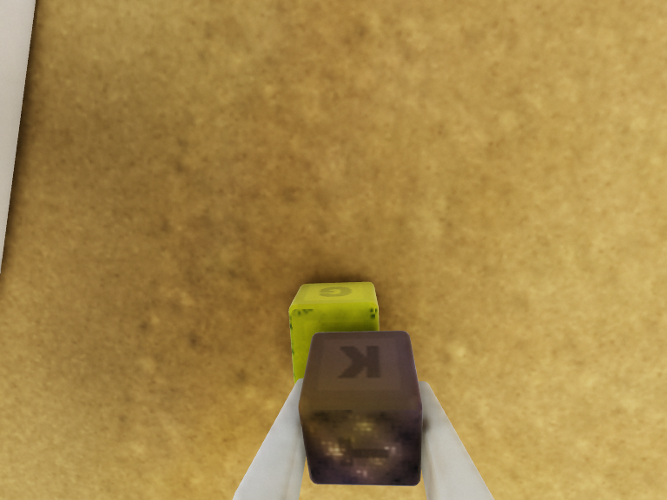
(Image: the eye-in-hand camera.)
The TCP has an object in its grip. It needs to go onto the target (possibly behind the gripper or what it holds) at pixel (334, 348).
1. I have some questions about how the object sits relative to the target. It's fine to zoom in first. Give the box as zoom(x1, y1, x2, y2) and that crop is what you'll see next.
zoom(250, 250, 500, 500)
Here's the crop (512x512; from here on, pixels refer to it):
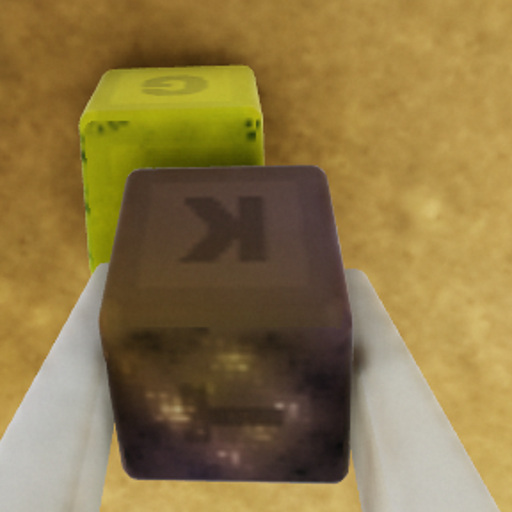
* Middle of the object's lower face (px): (229, 237)
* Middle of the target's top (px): (173, 201)
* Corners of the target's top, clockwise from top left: (79, 118), (259, 113), (264, 281), (91, 284)
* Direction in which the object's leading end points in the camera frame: [0.07, -0.42, 0.90]
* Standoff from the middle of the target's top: 4.7 mm
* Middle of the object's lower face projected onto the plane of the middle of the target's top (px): (228, 226)

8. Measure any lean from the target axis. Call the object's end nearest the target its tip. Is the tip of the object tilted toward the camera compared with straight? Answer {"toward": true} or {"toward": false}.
{"toward": true}

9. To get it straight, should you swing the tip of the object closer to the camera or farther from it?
farther

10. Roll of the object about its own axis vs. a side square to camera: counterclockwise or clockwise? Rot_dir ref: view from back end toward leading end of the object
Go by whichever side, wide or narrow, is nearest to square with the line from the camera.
Counterclockwise

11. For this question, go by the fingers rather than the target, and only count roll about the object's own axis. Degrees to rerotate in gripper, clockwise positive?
+2.8°

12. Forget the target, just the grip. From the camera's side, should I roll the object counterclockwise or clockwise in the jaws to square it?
clockwise

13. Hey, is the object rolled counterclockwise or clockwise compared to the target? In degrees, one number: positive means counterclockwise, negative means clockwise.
+1.0

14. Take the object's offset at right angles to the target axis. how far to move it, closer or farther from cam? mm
closer, 4.7 mm

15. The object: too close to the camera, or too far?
Too far

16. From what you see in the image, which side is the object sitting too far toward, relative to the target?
The right

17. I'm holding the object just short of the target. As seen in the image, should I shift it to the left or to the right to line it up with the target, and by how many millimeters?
To the left, 11.2 mm
